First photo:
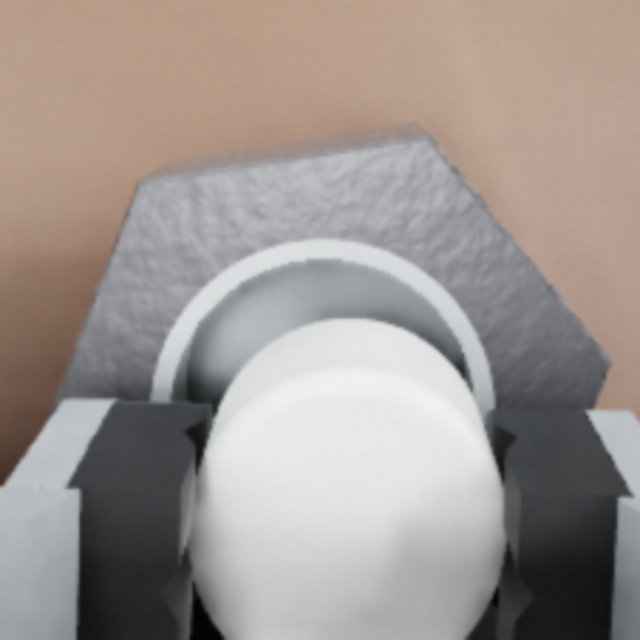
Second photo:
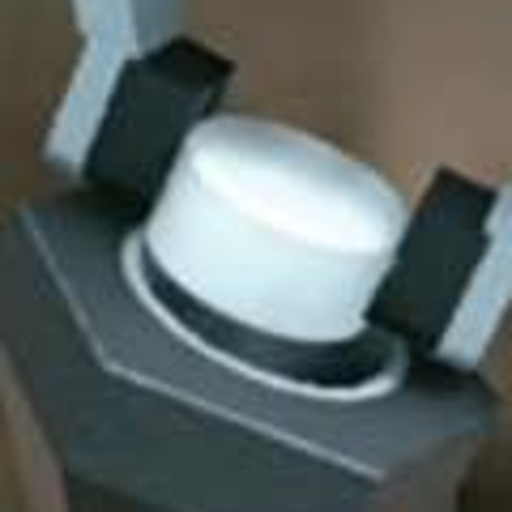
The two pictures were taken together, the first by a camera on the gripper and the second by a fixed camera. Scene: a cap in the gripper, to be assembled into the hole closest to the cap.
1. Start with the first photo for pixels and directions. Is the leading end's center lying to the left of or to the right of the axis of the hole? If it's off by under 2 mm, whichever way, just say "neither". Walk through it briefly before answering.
Leading end at (348, 454), hole at (322, 412)
Gap along the axis ≈ 1.0 mm
Pushed straight in, it lands at (348, 449)
Its miss has a component of 27.6 px to the right
Scale that way ≈ 9.18 px/mm
Offset = 27.6 / 9.18 = 3.0 mm
Answer: Right

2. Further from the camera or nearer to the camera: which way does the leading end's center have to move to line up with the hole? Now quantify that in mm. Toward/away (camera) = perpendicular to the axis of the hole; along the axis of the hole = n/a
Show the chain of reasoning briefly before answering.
The first photo: leading end at (348, 454), hole at (322, 412)
The second photo: leading end at (258, 273), hole at (268, 302)
Let g be the gap along the axis, d the offset away from the first photo's camera, and s the offset to the right in the first photo
s ≈ 3.0 mm
In the first photo it looks 3.8 mm out along the axis: 0.42 g + 0.91 d - 0.03 s = 3.8
In the second photo it looks 2.8 mm out along the axis: 0.9 g + 0.44 d + 0.04 s = 2.8
Solving: g = 1.1 mm, d = 3.7 mm
Answer: Nearer, 3.7 mm
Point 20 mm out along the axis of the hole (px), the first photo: (312, 522)
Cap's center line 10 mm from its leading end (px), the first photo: (348, 509)
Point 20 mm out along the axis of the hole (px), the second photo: (335, 164)
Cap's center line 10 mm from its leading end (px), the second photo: (290, 205)
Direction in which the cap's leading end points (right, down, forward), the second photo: [-0.41, 0.83, 0.37]
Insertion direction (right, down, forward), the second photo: [-0.43, 0.82, 0.38]
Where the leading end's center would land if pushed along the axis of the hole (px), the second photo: (255, 280)
